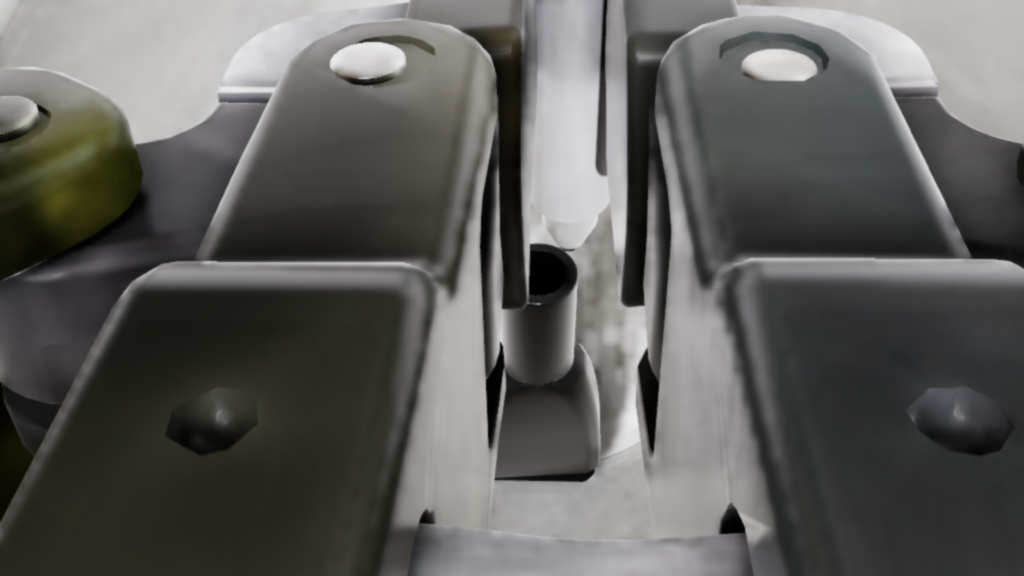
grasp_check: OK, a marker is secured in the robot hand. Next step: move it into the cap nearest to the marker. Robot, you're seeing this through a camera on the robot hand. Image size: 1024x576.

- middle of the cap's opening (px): [538, 272]
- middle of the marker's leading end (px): [569, 250]
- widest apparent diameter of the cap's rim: 59 px
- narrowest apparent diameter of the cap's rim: 45 px
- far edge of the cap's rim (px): [538, 250]
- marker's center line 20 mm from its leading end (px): [570, 167]
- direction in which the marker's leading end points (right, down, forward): [0.03, 0.44, 0.90]
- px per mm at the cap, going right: 7.9
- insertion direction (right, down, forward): [0.01, 0.62, 0.78]
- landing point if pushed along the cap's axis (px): [569, 255]
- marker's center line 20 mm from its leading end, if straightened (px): [574, 137]
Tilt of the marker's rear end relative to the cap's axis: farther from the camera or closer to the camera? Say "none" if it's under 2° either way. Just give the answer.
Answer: closer
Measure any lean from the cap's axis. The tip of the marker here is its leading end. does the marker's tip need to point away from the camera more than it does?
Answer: no
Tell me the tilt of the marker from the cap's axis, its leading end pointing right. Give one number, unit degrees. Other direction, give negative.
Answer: 1
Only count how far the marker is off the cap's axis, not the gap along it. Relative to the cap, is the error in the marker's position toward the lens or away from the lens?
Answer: Away from the lens
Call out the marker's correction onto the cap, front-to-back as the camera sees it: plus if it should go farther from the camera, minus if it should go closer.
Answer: -3 mm
